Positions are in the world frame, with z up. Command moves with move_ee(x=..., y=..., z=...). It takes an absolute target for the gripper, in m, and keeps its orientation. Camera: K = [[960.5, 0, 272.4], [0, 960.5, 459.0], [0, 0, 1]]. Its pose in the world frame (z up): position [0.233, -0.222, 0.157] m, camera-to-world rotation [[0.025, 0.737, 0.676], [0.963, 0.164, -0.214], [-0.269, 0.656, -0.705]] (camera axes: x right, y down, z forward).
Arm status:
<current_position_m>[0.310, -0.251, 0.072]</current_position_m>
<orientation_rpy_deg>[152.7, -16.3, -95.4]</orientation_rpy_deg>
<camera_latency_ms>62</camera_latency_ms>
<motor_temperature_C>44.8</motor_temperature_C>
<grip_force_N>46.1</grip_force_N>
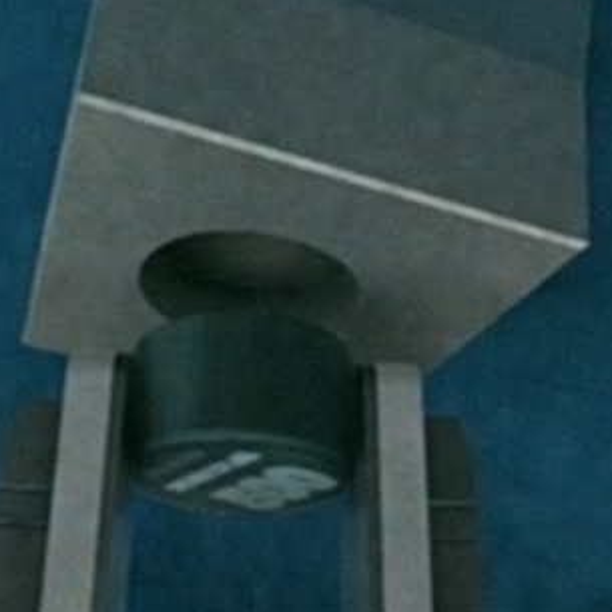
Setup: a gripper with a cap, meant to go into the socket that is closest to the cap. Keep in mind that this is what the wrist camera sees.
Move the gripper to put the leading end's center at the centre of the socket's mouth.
move_ee(x=0.305, y=-0.253, z=0.063)

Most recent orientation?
[152.7, -16.3, -95.4]
